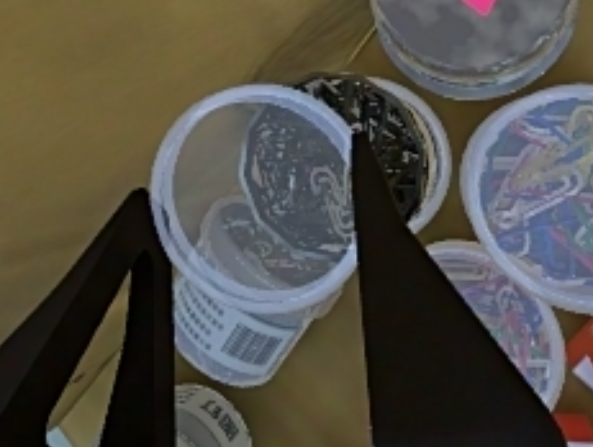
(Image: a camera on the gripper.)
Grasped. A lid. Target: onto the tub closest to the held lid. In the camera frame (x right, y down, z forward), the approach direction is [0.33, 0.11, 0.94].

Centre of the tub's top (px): [327, 165]
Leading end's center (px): [263, 193]
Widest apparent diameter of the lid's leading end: 223 px
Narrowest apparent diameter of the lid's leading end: 206 px
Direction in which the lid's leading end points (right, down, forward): [0.26, -0.06, 0.96]
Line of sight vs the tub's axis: 14 degrees
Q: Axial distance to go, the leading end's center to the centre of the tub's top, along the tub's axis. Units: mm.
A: Can't tell exactly when looking along the axis: probably 0 to 15 mm. A side view would help.
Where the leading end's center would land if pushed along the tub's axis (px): [273, 191]
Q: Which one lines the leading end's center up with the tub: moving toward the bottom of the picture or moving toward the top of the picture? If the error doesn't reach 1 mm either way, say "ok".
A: Up
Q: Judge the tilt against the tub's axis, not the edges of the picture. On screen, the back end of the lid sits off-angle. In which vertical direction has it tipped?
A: Down
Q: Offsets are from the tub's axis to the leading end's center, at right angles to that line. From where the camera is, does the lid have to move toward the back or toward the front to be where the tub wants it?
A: front
